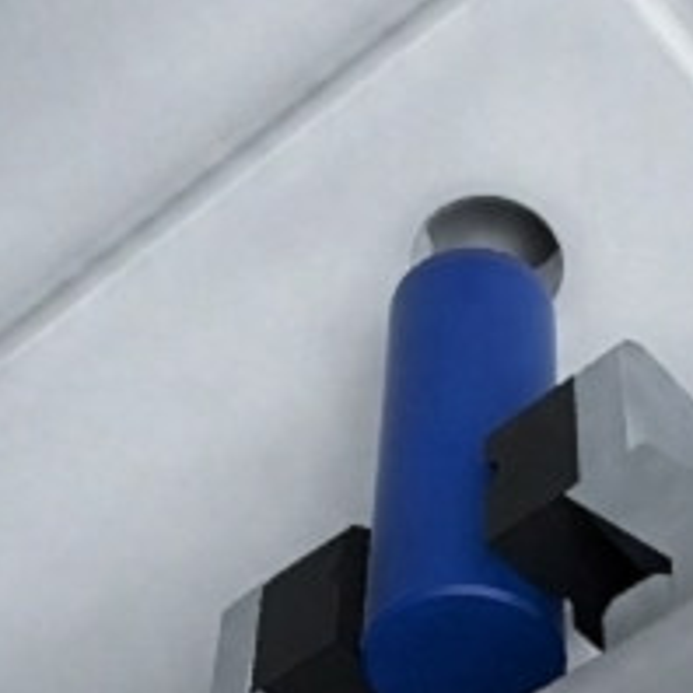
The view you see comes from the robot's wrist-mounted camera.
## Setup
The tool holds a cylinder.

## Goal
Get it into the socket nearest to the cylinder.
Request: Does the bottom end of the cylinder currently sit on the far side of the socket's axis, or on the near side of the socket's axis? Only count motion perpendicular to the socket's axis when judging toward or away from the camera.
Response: Near side

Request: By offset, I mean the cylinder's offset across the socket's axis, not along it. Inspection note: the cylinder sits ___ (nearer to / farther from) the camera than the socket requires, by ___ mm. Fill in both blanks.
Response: Nearer to, 7.9 mm

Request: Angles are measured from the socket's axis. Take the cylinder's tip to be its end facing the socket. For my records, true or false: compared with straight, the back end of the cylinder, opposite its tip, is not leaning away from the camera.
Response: False

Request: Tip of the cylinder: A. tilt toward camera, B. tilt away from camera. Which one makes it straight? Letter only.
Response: B

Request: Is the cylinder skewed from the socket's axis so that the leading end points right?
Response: No

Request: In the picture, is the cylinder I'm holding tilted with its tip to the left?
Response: Yes
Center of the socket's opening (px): (486, 266)
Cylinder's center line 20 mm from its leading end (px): (469, 438)
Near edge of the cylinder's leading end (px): (485, 245)
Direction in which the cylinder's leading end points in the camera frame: [0.03, -0.59, 0.81]
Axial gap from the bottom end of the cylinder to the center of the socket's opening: 27.4 mm
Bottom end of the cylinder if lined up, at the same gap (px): (465, 385)
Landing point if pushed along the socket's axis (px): (492, 201)
